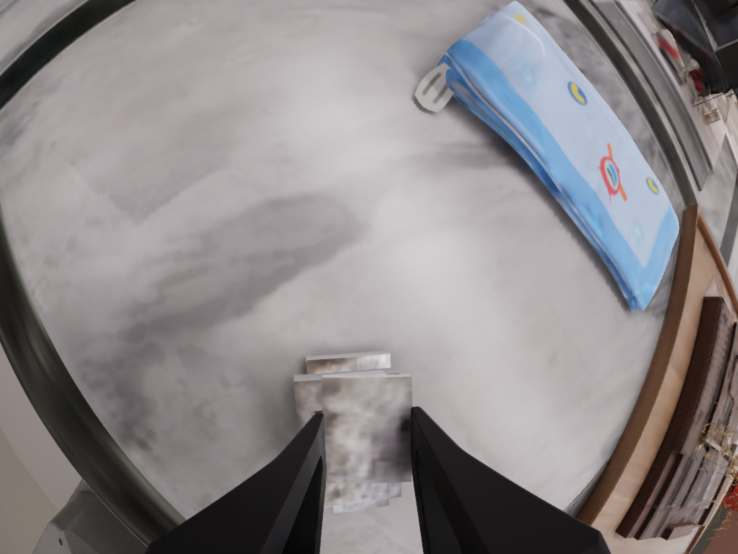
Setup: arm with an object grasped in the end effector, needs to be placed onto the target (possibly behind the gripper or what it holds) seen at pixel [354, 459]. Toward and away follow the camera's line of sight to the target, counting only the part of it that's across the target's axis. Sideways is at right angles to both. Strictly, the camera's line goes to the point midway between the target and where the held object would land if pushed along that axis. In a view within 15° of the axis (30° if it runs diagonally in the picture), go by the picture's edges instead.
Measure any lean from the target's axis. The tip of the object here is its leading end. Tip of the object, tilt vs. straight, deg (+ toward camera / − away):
-13°
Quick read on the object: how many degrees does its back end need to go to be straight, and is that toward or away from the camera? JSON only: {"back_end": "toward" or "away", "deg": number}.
{"back_end": "away", "deg": 13}
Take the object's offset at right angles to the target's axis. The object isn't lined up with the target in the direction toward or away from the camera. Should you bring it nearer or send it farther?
Farther
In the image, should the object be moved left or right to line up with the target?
Left
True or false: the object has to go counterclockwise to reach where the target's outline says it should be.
True.
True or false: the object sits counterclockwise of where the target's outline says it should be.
False.
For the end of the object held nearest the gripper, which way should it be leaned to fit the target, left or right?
right
